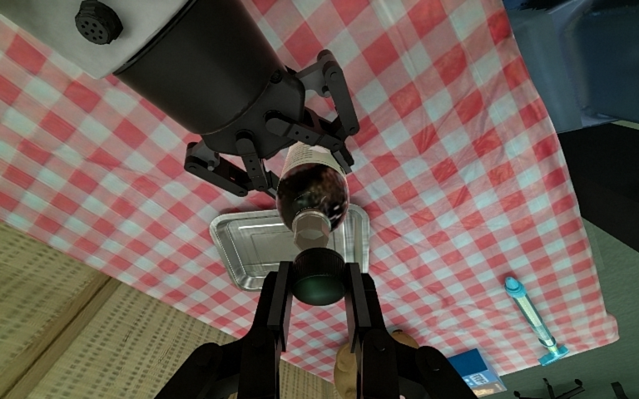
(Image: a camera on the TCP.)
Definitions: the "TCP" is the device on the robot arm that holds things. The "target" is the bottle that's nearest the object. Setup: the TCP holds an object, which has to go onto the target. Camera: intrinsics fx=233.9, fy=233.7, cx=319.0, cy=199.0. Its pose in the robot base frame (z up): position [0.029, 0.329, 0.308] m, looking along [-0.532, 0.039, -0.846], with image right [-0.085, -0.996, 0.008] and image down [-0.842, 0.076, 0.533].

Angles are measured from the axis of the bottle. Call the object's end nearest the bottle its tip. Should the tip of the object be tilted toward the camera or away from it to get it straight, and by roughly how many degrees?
Away from the camera, 3°

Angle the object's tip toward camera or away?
away

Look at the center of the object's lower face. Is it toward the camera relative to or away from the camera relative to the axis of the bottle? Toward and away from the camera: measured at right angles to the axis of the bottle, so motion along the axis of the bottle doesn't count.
Toward

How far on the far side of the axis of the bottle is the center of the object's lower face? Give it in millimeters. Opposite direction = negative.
-6

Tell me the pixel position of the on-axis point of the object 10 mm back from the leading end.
(319, 279)

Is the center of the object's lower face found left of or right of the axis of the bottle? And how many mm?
Right, 5 mm

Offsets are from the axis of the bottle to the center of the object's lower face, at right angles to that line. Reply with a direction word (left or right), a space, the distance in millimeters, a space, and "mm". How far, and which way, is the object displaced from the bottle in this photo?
right 5 mm

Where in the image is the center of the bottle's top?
(311, 241)

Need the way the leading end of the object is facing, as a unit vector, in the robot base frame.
[0.06, -0.02, -1.00]

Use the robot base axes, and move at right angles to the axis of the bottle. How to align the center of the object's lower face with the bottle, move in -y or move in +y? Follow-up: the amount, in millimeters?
+y, 6 mm

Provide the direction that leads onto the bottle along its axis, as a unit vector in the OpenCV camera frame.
[-0.01, -0.53, 0.85]

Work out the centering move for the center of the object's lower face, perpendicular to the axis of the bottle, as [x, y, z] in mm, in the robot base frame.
[-5.4, 5.9, 0.0]

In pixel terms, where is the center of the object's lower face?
(319, 264)

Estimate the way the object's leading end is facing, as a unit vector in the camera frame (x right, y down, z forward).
[0.01, -0.58, 0.81]

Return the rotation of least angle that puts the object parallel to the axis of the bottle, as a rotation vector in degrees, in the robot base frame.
[1, 3, 0]

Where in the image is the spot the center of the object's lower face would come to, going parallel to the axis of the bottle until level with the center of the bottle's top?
(319, 234)
